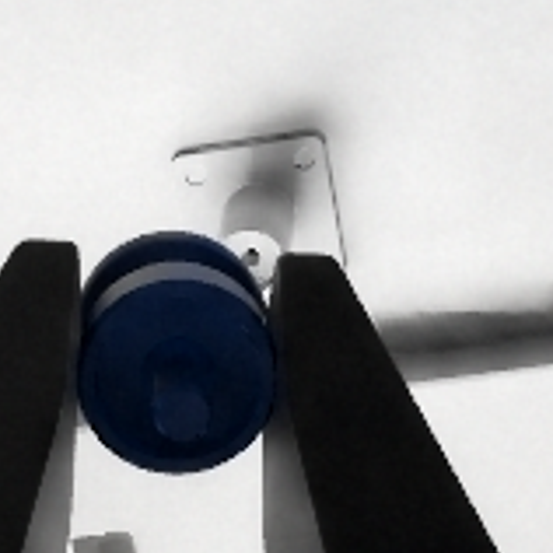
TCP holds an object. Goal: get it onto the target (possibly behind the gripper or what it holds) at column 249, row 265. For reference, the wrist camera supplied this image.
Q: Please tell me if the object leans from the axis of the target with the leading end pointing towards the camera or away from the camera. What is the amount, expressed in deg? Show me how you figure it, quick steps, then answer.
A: If it were straight, the object would be seen about 25° from end-on
It's seen about 15° from end-on
Its back end leans 25 - 15 = 10° towards the camera, so its leading end points away from the camera
Final answer: 10° away

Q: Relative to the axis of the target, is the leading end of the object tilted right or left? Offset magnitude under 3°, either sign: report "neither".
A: left

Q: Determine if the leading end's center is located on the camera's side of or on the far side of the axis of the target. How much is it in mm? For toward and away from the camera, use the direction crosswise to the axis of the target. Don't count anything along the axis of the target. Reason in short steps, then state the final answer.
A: Leading end at [171, 323], target at [249, 265]
Gap along the axis ≈ 36.1 mm
Pushed straight on, it lands at [215, 181]
Its miss has a component of 73.2 px towards the camera
Scale that way ≈ 9.19 px/mm
Offset = 73.2 / 9.19 = 8.0 mm
Final answer: 8.0 mm to the camera's side
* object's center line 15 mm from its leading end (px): [179, 379]
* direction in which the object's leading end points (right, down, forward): [-0.11, -0.24, 0.96]
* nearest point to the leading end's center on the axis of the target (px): [217, 429]
